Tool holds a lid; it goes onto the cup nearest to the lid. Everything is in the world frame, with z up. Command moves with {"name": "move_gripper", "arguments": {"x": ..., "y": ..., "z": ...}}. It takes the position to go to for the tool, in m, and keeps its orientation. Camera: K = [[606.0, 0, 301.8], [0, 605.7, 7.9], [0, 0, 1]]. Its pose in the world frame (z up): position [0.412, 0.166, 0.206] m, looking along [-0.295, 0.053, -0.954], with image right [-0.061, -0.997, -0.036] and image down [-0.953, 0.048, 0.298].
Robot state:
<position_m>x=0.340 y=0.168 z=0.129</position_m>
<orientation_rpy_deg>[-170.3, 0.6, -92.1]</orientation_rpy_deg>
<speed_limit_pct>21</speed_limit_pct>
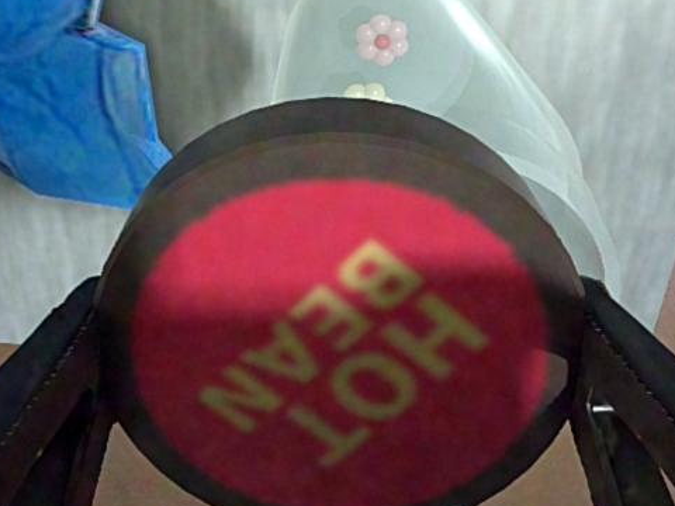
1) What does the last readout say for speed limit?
21%
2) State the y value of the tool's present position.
0.168
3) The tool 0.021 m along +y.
{"name": "move_gripper", "arguments": {"x": 0.340, "y": 0.189, "z": 0.129}}
